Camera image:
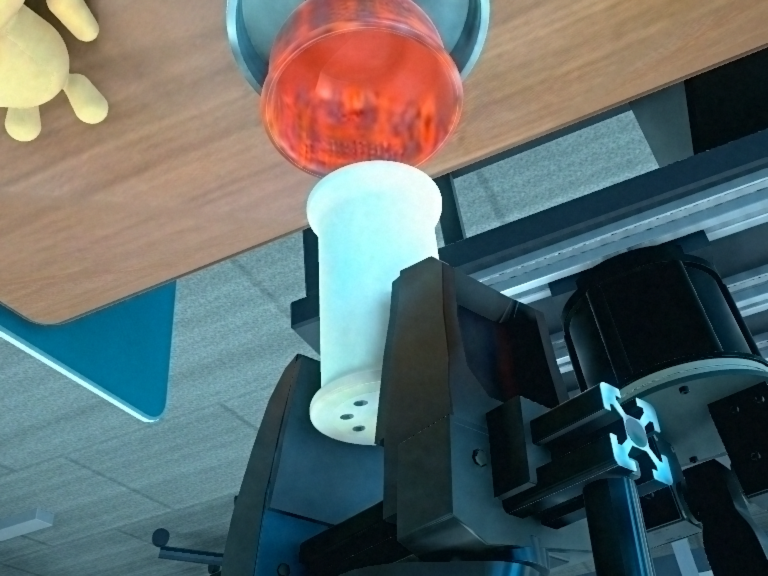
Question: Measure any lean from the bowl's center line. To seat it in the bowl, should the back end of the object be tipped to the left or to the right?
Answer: right
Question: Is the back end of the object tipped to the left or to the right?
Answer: left
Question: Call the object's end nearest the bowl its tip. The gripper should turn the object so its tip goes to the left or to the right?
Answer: So the tip goes to the left.
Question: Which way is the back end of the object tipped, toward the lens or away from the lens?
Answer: Away from the lens
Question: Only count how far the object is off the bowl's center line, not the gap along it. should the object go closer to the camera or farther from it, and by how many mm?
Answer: closer to the camera, 5.3 mm
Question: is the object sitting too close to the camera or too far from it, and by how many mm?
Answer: too far from the camera, 5.3 mm
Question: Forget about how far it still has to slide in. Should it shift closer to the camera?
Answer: Yes
